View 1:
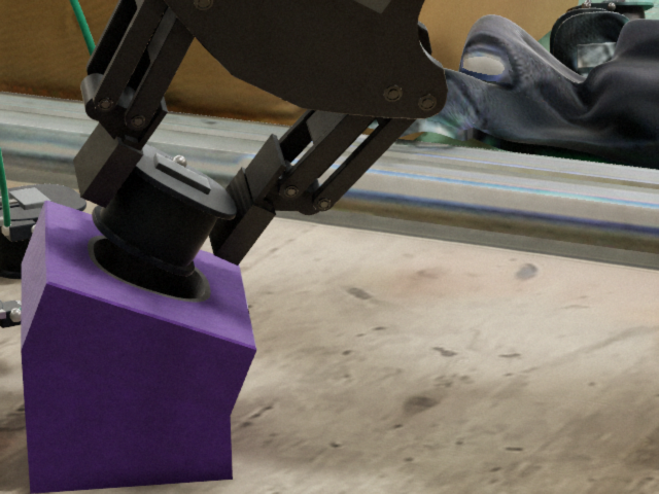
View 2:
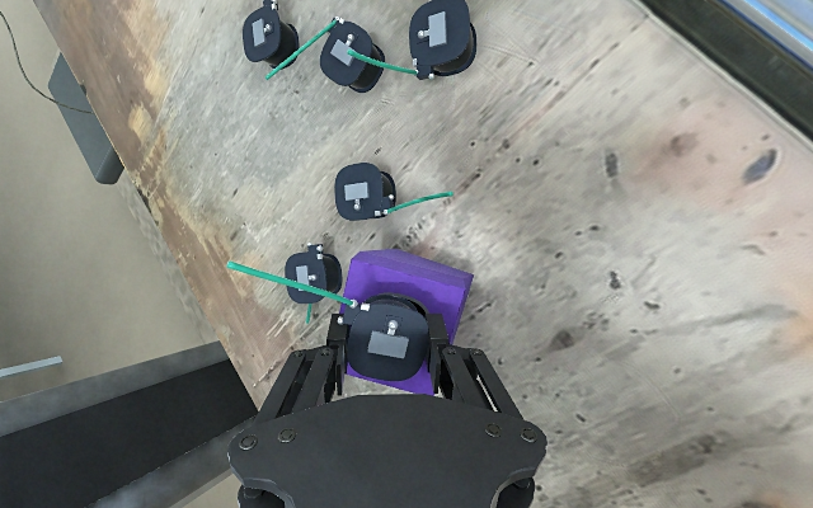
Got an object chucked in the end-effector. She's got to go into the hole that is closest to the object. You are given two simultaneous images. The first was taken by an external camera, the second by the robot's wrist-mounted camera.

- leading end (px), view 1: (141,243)
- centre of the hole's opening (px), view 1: (149,268)
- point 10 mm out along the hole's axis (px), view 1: (161,235)
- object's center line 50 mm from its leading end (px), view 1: (232,87)
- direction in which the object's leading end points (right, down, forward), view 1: [-0.50, 0.84, 0.22]
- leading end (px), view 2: (386,325)
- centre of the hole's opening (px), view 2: (395,327)
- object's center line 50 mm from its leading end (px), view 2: (390,377)
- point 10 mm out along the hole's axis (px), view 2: (392,335)
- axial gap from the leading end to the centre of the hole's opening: 0.6 cm
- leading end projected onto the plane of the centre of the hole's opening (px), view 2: (388,321)
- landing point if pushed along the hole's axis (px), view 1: (134,260)
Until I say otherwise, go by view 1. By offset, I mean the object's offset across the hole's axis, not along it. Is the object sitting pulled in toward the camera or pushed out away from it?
Pushed out away from the camera, 1 mm.
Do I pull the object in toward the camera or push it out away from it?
Pull it in toward the camera, 1 mm.
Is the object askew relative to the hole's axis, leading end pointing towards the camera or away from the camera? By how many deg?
towards, 4.4°
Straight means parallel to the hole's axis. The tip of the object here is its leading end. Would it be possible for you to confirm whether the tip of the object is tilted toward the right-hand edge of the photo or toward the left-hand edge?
It is tilted toward the left-hand edge.
